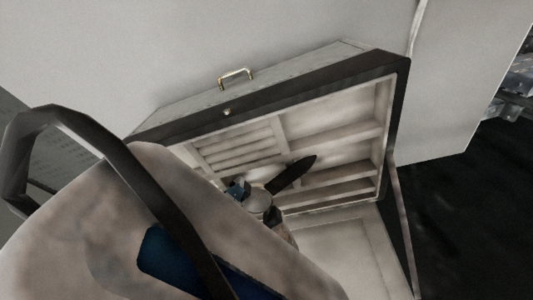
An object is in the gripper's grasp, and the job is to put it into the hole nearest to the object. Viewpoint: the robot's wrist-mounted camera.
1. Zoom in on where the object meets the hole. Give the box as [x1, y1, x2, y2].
[210, 130, 350, 270]
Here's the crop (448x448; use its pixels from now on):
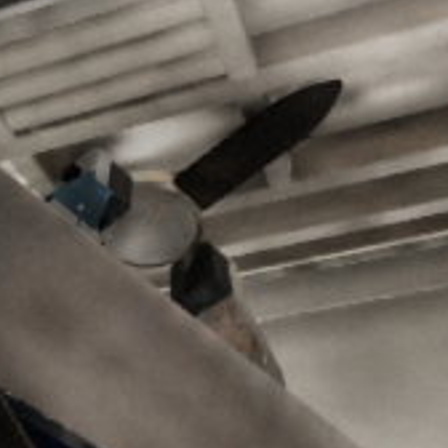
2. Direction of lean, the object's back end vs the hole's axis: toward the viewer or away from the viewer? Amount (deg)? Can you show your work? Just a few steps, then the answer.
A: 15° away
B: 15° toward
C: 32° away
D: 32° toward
If it were straight, the object would be seen about 55° from end-on
It's seen about 40° from end-on
Its back end leans 55 - 40 = 15° toward the viewer, so its leading end points away from the viewer
Final answer: B
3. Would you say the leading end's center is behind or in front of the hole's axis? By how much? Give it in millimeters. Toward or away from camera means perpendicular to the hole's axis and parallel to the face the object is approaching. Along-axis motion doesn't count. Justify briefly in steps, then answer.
Leading end at (148, 211), hole at (155, 172)
Gap along the axis ≈ 11.1 mm
Pushed straight in, it lands at (149, 183)
Its miss has a component of 11.6 px away from the viewer
Scale that way ≈ 1.9 px/mm
Offset = 11.6 / 1.9 = 6.1 mm
Final answer: behind, 6.1 mm
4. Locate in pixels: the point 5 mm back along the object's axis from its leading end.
(148, 222)
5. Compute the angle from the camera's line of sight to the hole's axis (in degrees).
51°
